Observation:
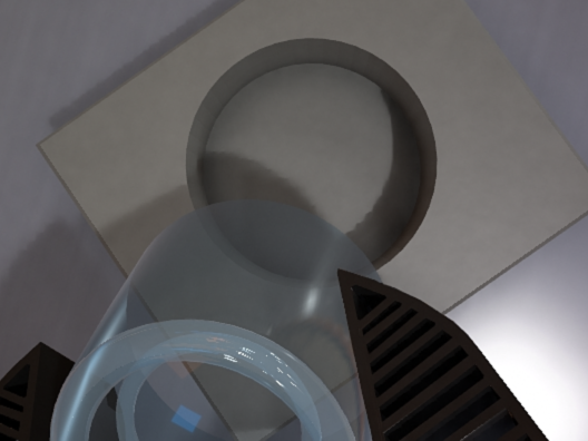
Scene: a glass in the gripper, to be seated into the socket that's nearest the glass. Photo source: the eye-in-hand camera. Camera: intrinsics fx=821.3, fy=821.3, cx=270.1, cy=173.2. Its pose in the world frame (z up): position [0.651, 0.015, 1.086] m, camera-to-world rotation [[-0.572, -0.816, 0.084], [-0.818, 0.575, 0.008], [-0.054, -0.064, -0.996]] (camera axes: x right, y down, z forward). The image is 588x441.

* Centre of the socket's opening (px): (310, 162)
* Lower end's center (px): (256, 328)
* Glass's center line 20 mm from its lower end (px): (234, 385)
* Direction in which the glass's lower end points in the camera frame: [0.17, -0.28, 0.95]

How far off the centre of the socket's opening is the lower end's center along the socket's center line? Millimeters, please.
Unclear when looking along the axis: probably 5 to 23 mm. A side view would help.
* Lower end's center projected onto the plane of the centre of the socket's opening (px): (262, 319)

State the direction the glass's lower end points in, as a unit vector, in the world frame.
[0.21, -0.29, -0.93]

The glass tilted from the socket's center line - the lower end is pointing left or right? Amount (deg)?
7° right

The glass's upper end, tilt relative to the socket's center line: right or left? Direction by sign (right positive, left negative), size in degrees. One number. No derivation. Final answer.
-7

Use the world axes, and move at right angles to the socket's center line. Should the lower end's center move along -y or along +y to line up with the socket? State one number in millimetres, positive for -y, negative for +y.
+26.3

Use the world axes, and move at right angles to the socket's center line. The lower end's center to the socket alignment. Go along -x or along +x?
+x

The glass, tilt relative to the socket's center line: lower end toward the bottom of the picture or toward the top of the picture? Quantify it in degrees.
20° up

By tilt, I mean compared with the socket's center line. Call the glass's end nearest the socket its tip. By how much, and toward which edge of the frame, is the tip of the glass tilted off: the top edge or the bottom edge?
20° toward the top edge

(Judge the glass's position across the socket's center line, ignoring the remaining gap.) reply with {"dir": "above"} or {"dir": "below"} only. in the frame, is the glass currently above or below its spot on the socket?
{"dir": "below"}

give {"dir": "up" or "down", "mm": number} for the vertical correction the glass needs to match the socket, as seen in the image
{"dir": "up", "mm": 31.9}

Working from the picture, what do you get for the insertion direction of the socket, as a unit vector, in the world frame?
[0.00, 0.00, -1.00]
